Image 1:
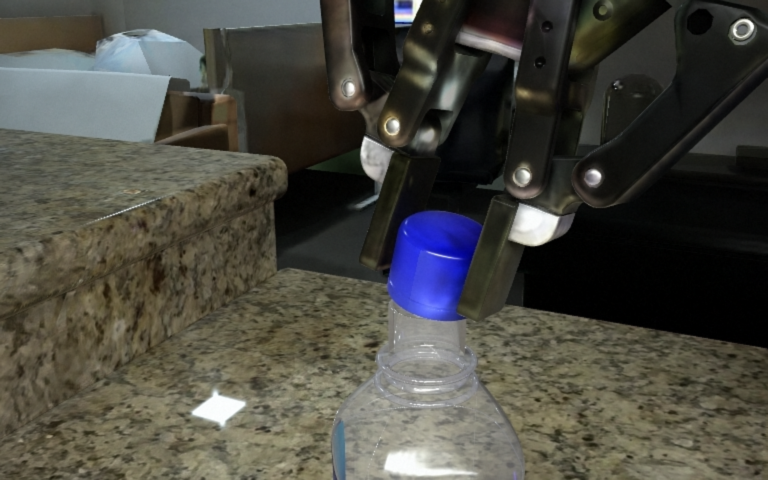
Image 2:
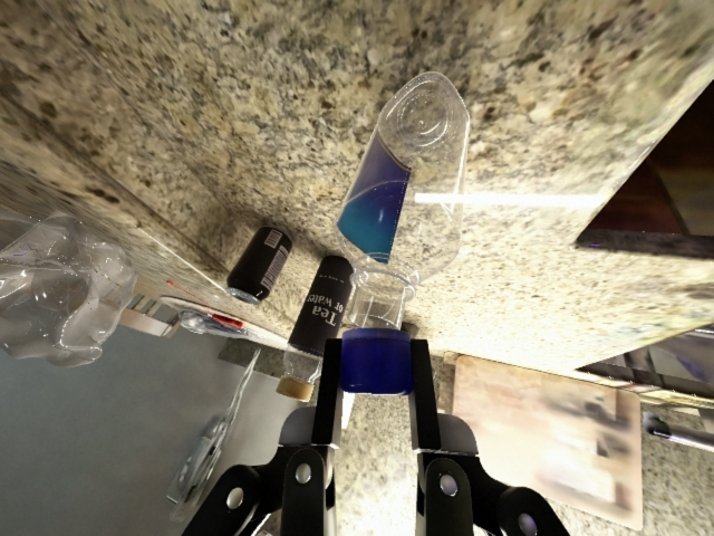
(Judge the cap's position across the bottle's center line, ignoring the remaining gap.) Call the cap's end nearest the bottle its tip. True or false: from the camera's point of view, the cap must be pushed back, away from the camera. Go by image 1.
True
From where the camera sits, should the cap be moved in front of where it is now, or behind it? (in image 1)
behind
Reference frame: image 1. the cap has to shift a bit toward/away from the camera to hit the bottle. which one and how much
away, 1.5 mm
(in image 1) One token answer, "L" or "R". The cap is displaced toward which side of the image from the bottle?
R
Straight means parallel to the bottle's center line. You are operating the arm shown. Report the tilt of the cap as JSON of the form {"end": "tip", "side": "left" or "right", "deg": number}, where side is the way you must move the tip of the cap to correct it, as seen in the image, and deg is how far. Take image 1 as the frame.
{"end": "tip", "side": "right", "deg": 9}
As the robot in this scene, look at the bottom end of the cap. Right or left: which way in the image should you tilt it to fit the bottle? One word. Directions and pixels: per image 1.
right
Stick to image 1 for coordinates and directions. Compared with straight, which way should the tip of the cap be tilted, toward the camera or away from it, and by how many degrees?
Toward the camera, 10°
